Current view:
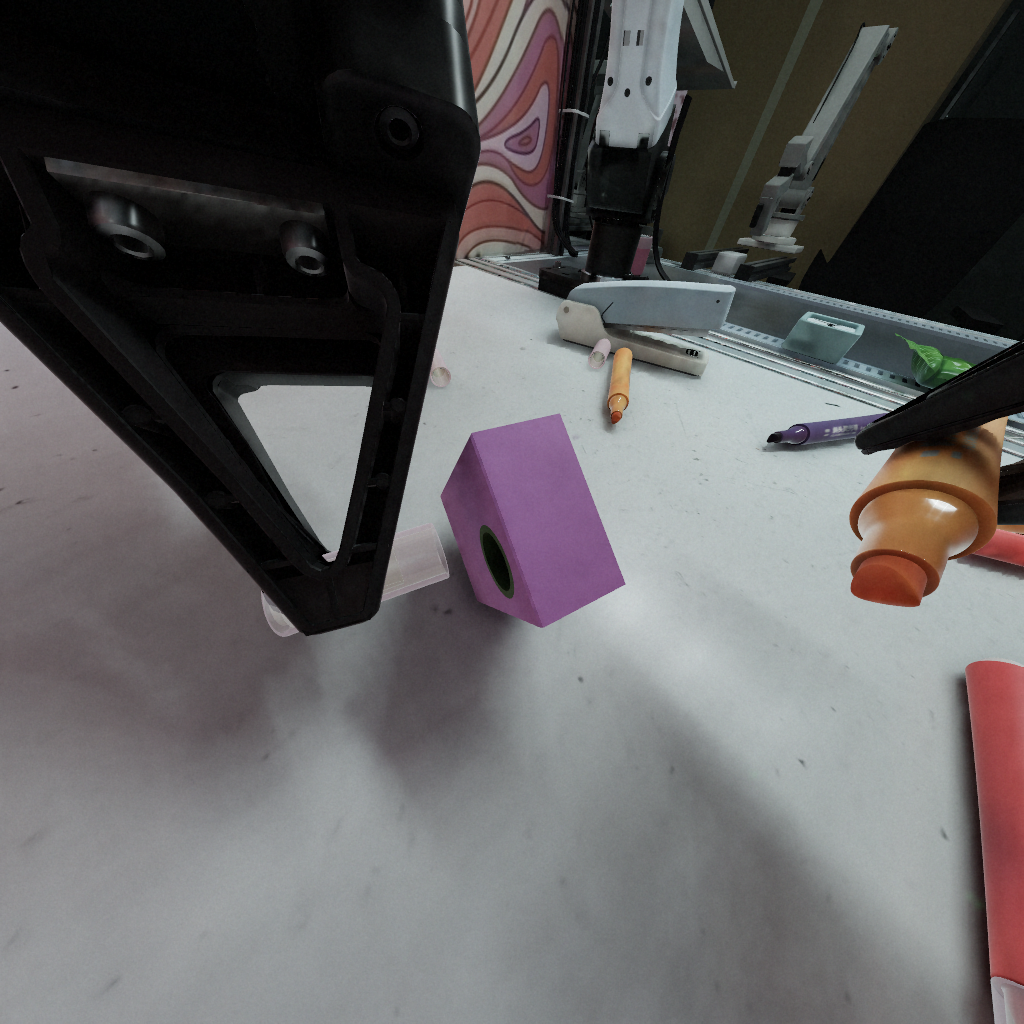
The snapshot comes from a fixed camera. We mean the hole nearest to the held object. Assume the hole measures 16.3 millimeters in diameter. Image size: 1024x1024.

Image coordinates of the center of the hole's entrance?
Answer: (495, 561)
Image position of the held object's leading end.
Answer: (439, 550)
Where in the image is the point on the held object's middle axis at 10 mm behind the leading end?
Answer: (400, 563)
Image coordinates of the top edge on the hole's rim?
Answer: (484, 532)
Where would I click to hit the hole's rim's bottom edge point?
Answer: (506, 591)
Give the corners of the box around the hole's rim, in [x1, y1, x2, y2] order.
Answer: [482, 532, 510, 590]
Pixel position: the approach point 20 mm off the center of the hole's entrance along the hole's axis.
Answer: (420, 591)
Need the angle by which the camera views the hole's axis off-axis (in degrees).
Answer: 74.4°
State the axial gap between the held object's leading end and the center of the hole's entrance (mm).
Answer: 12.0 mm
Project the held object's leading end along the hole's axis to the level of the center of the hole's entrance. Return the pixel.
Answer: (481, 534)
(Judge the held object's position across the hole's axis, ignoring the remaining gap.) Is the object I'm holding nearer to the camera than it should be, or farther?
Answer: It's farther than it should be.
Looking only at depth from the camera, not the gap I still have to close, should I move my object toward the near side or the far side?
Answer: Toward the near side.
